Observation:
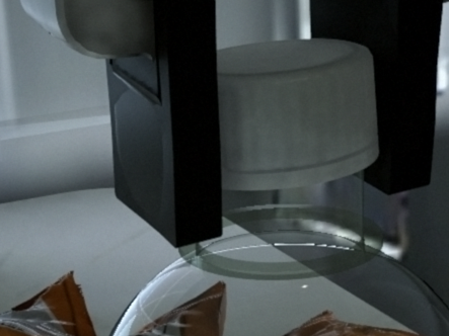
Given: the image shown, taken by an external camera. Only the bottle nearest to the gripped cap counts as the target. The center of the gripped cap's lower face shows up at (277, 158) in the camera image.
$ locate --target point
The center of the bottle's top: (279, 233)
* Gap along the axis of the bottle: 11.3 mm
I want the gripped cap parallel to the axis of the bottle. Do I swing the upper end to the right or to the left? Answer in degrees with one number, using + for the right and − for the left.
+2
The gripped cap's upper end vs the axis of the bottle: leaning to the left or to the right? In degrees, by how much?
Left, 2 deg
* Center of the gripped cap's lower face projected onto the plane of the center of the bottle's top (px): (279, 234)
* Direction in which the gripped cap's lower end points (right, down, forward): [0.10, 0.95, 0.29]
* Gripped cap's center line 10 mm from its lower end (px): (271, 89)
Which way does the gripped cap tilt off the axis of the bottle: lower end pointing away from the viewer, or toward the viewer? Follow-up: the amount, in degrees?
Away, 1 deg
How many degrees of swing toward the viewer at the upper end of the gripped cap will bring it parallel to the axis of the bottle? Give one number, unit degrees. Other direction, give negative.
-1
